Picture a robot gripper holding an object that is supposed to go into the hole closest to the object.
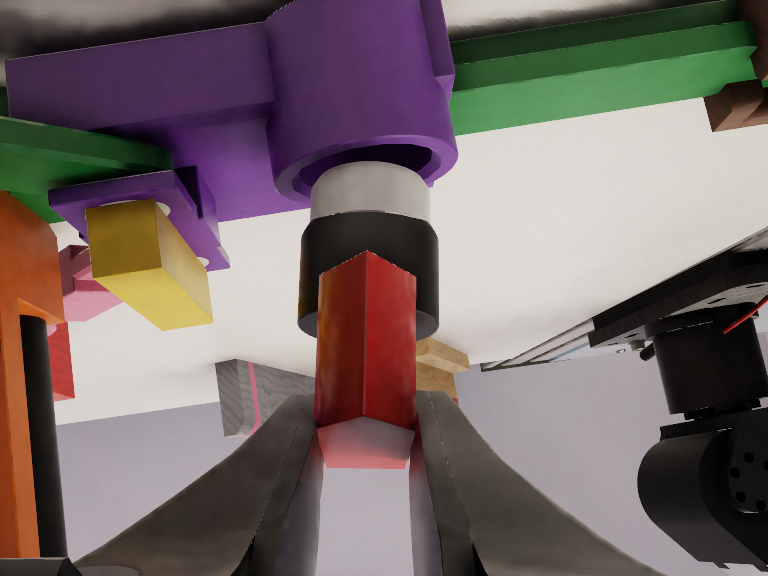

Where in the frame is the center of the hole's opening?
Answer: [367, 173]

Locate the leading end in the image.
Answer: [371, 184]

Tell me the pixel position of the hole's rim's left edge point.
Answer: [294, 186]

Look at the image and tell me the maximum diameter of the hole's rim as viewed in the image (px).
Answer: 146

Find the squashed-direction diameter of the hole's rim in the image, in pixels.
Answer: 48

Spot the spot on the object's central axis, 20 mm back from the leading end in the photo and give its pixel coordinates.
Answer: [368, 291]

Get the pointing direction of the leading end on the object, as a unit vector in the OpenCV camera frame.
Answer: [0.01, -0.94, 0.33]

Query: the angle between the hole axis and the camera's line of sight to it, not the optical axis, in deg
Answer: 71

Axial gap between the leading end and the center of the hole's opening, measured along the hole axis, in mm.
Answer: 3.6 mm

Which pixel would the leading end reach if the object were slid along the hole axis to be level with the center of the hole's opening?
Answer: [367, 165]

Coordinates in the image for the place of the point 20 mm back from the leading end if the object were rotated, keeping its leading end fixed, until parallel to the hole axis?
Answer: [390, 293]

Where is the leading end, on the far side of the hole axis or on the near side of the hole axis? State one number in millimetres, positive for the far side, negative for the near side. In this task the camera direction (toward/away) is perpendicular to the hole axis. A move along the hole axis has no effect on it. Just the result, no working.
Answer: -4.4

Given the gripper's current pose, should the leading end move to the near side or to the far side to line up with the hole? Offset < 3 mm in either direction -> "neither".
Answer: Far side

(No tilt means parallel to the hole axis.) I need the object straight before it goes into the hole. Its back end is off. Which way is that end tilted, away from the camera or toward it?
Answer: Toward the camera.

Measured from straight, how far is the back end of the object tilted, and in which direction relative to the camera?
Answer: 8°, toward the camera

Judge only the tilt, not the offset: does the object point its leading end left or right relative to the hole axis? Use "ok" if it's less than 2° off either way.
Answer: Right

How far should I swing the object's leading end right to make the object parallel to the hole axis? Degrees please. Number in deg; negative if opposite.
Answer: -10

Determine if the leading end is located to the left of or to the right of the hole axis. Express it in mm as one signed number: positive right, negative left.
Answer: 0.4
